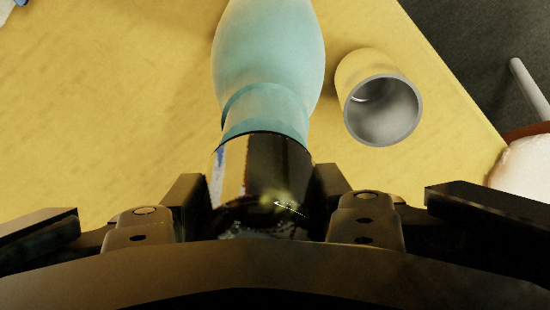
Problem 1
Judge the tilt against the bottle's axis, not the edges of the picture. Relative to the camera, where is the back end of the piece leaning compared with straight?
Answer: Away from the camera
